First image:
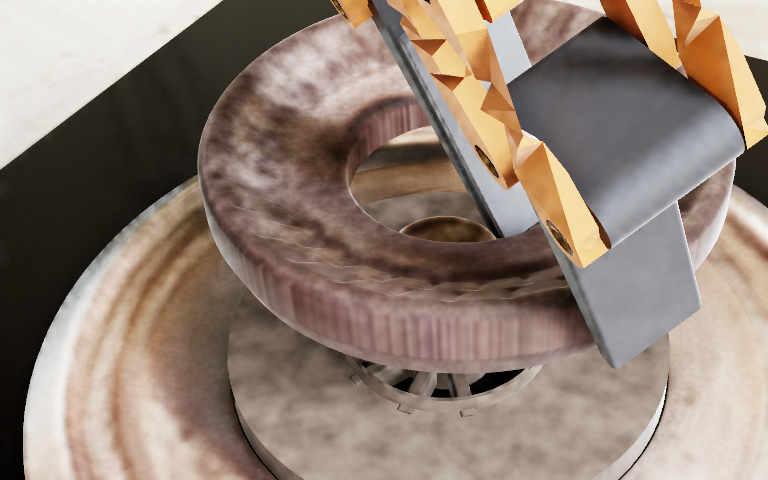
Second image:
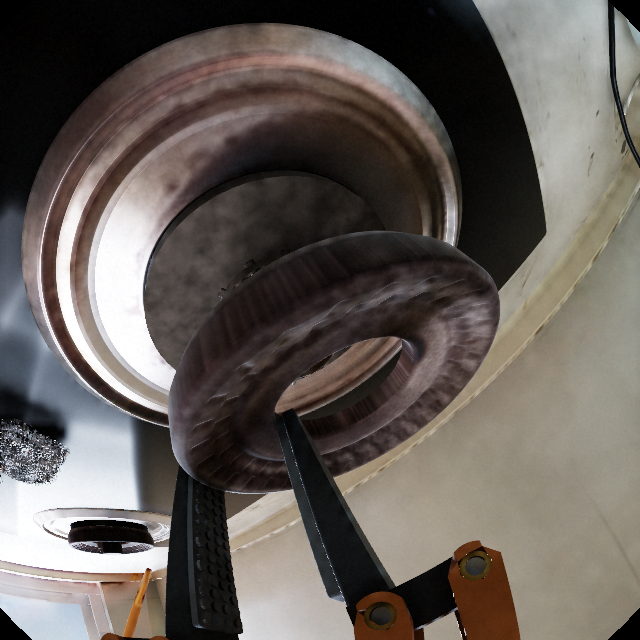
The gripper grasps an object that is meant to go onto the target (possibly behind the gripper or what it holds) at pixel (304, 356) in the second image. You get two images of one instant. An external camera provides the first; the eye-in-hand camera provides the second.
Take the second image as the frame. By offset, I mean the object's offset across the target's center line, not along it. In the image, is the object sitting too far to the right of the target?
Yes
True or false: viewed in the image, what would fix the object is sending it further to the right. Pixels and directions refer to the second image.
False
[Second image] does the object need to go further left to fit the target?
yes
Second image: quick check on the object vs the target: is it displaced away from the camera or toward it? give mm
away from the camera, 10 mm
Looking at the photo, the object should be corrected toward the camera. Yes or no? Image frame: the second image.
Yes
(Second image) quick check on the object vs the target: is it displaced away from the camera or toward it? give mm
away from the camera, 10 mm
